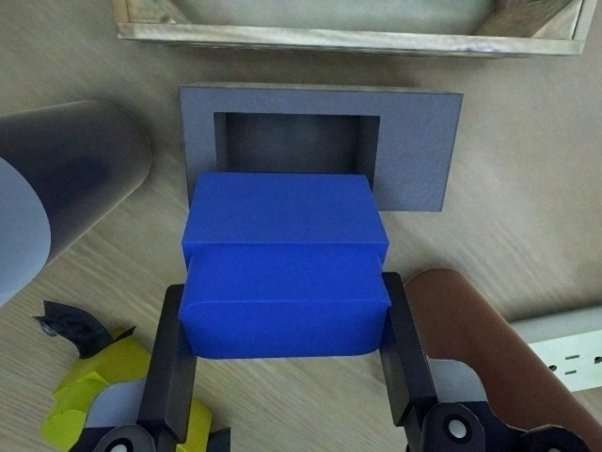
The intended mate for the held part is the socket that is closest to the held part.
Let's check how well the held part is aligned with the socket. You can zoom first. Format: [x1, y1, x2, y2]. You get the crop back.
[150, 120, 480, 450]
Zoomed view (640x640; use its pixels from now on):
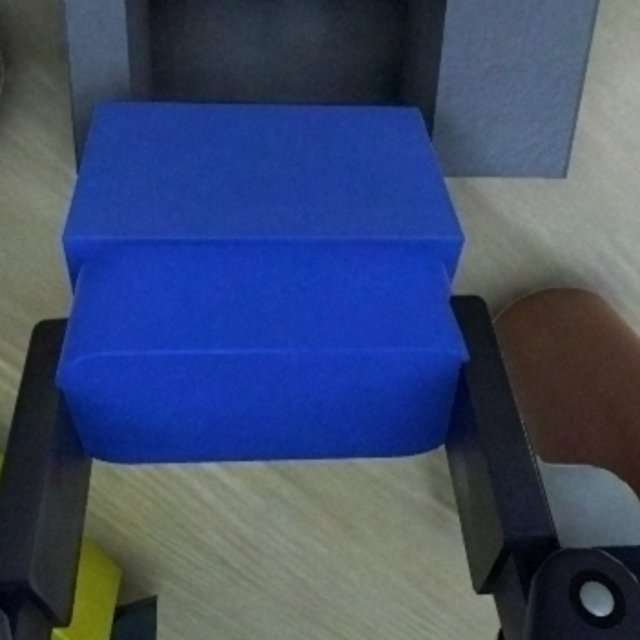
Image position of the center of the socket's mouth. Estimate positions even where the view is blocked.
(286, 69)
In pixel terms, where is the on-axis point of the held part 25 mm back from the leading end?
(262, 252)
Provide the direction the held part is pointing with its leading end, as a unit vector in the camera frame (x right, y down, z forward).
[-0.06, -0.65, 0.76]
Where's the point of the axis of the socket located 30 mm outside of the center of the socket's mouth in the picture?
(295, 108)
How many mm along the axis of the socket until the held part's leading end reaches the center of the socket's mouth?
Hard to tell from nearly end-on: roughly 0 to 11 mm. A look from the side would settle it.
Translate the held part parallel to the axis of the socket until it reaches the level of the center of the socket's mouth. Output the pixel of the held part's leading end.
(258, 158)
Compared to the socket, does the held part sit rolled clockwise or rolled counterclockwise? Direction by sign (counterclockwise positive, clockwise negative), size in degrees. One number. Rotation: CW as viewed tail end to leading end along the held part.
-1
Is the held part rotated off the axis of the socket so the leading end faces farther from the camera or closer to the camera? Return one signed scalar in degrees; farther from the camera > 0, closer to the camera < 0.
-17
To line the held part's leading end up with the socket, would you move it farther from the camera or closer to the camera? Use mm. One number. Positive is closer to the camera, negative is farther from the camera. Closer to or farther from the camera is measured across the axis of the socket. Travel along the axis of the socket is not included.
18.4
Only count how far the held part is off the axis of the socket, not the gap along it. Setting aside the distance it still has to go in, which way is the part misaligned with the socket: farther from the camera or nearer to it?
Farther
